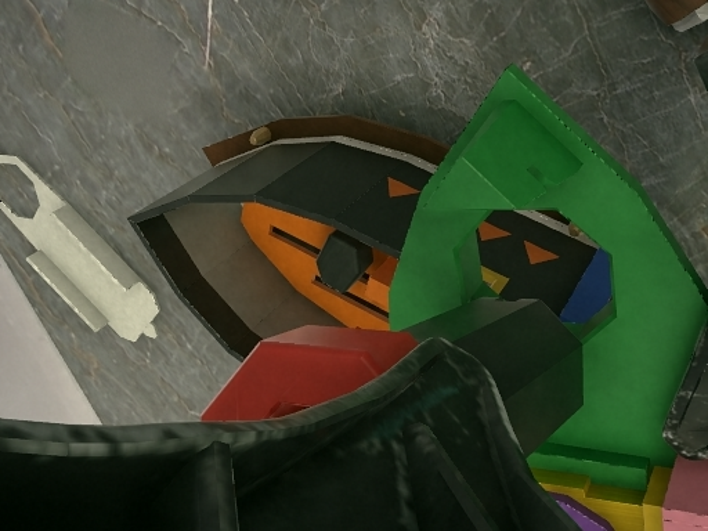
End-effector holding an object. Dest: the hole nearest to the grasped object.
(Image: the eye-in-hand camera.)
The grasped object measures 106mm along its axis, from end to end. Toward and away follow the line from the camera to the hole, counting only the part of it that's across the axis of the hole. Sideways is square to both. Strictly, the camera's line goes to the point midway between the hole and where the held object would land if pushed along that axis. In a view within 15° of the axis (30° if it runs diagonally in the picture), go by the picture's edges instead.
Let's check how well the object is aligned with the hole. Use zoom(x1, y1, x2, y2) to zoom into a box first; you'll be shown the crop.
zoom(268, 91, 708, 531)
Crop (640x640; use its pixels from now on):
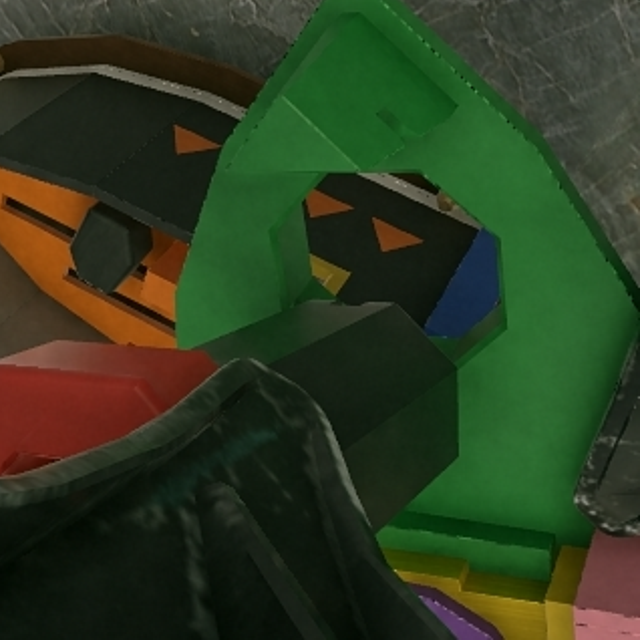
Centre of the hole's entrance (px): (384,278)
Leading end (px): (361,399)
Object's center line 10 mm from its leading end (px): (343,410)
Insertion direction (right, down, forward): [0.47, -0.44, 0.76]
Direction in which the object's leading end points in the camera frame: [0.52, -0.13, 0.85]
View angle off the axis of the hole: 33 degrees
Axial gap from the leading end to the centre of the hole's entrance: 12.7 mm
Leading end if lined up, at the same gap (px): (363,308)
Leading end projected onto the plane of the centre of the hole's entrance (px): (381,366)

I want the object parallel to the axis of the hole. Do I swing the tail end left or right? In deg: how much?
11 degrees right

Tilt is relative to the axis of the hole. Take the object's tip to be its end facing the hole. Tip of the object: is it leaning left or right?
Right.

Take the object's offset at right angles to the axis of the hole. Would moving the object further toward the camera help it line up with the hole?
Yes

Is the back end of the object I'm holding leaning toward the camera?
Yes.

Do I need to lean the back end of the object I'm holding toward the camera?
No.
